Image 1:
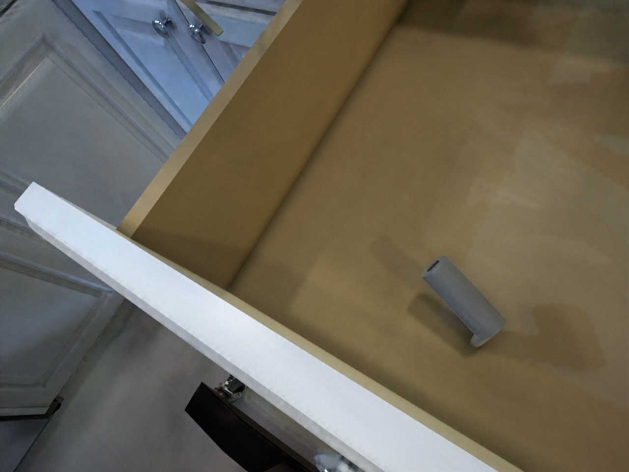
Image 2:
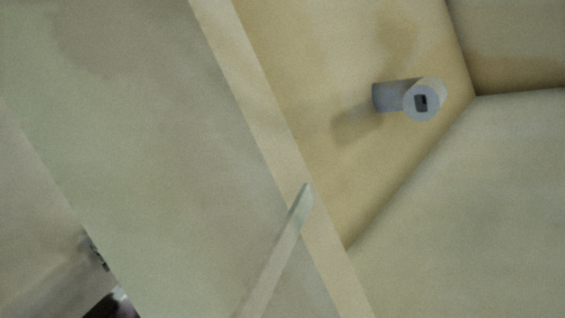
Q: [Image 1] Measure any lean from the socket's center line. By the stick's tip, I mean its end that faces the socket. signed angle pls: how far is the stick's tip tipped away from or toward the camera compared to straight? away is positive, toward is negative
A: +6°
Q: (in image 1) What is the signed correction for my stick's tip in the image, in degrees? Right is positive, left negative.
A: -3°
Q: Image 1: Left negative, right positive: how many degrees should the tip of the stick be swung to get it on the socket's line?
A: -3°
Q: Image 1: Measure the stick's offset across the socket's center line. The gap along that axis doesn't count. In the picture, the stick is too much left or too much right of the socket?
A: Too much right
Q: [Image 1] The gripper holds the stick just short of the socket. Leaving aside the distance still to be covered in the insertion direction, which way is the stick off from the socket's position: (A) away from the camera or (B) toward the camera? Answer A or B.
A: A
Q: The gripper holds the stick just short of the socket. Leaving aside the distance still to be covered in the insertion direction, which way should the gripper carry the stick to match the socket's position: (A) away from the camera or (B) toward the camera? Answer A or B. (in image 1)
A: B
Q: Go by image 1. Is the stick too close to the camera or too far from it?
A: Too far
